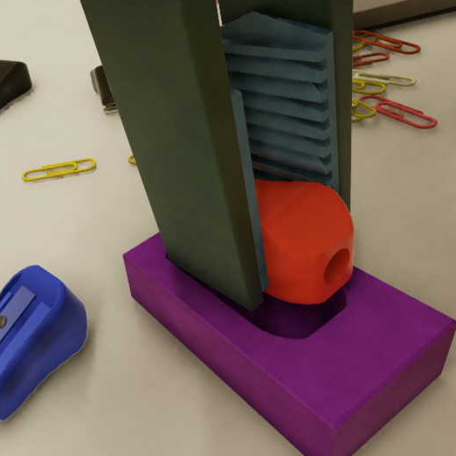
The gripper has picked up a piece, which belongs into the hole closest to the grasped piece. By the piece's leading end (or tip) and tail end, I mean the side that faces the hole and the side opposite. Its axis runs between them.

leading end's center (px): (262, 253)
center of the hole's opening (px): (251, 272)
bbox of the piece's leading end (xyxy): [180, 207, 349, 307]
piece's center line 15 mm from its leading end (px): (257, 202)
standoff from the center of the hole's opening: 0.20 cm
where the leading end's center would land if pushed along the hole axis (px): (262, 259)
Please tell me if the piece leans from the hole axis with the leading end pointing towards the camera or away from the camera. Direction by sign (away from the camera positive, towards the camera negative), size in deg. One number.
0
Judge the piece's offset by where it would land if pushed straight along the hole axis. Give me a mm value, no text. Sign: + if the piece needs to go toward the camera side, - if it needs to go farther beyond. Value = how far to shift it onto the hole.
4.5
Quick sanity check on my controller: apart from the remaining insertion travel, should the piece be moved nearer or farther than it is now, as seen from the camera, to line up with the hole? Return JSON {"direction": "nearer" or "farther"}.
{"direction": "nearer"}
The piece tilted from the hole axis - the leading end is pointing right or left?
right
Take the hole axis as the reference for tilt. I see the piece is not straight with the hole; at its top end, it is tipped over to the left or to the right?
It is tipped to the left.
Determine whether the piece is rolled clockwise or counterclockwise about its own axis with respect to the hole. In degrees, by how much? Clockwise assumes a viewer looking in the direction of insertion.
counterclockwise, 3 degrees
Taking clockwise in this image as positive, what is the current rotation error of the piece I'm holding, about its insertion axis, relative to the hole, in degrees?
-3°
